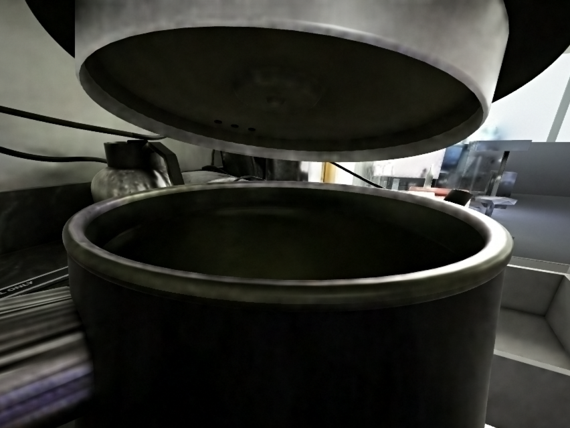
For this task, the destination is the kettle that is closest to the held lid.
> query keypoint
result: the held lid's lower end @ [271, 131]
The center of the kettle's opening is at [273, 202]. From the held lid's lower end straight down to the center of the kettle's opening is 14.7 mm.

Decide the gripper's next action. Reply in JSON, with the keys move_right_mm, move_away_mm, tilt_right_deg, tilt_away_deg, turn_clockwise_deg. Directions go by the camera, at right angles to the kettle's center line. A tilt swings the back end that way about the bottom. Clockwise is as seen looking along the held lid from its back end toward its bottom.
{"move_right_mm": 0.8, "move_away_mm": 0.0, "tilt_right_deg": -6, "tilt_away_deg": -12, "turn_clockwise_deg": 0}
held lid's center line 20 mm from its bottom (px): [285, 20]
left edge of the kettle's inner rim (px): [111, 200]
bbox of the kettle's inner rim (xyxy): [82, 181, 483, 275]
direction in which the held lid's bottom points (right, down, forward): [-0.12, 0.98, 0.19]
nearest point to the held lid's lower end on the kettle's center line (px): [275, 131]
